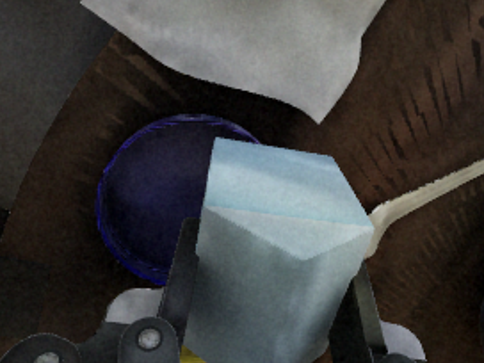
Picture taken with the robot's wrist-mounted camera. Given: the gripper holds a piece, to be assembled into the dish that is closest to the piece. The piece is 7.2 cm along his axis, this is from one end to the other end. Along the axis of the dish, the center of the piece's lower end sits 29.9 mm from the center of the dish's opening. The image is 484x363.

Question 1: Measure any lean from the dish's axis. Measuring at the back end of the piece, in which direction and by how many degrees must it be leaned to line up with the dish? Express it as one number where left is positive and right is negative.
-4.2°

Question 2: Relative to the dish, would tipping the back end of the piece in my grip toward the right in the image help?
Yes

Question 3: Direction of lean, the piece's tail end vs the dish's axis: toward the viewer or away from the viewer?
Away

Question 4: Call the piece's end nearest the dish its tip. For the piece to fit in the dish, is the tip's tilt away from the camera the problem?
No

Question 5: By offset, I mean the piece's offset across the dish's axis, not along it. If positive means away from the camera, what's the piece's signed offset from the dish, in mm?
-14.4 mm

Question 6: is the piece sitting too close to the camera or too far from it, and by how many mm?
too close to the camera, 14.4 mm
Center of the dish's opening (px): (193, 210)
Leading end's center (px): (261, 201)
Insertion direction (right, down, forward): [-0.17, -0.35, 0.92]
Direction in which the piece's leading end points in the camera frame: [-0.10, -0.43, 0.90]
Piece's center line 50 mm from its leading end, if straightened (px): (285, 270)
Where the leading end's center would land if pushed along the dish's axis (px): (252, 175)
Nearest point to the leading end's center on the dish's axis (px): (192, 242)
